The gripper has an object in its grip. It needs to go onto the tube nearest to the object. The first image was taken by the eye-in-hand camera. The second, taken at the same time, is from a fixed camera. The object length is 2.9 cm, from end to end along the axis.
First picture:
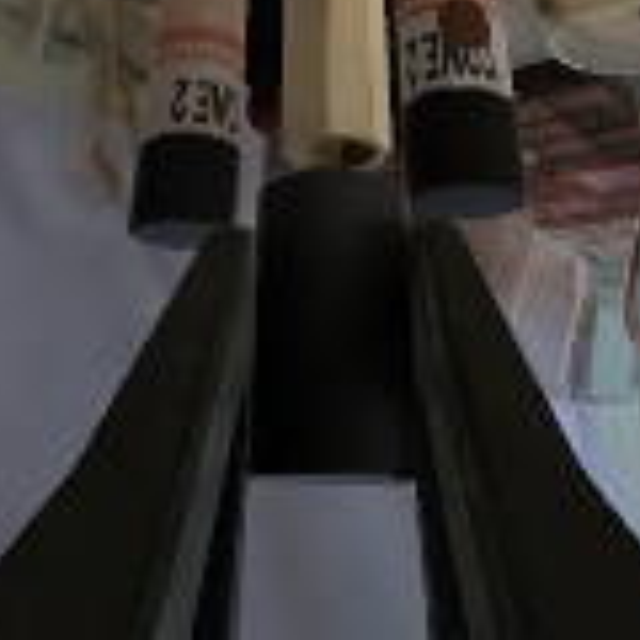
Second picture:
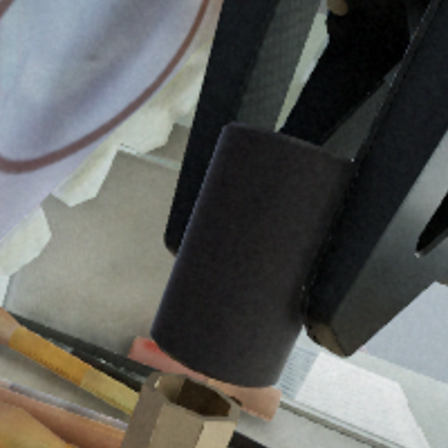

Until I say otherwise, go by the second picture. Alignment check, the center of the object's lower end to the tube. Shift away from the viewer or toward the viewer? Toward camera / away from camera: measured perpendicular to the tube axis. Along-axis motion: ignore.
toward
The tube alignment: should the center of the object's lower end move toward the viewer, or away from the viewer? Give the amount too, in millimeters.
toward, 1.8 mm
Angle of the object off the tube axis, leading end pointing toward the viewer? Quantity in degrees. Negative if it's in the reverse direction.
+1
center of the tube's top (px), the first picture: (336, 153)
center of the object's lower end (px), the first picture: (332, 191)
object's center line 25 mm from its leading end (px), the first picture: (333, 433)
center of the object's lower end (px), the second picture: (212, 357)
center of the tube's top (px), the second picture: (193, 395)
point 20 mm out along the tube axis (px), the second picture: (248, 257)
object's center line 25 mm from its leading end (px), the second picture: (283, 178)
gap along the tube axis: 5.4 mm
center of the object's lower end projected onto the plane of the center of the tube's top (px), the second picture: (198, 392)
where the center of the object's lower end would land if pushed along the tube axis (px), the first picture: (332, 148)
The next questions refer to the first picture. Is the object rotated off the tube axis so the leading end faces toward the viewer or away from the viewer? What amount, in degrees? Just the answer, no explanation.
away, 1 degree
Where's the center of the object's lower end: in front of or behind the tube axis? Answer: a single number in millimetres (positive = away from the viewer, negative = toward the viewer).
-1.8
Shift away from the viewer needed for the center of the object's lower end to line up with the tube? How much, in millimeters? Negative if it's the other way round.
+1.8
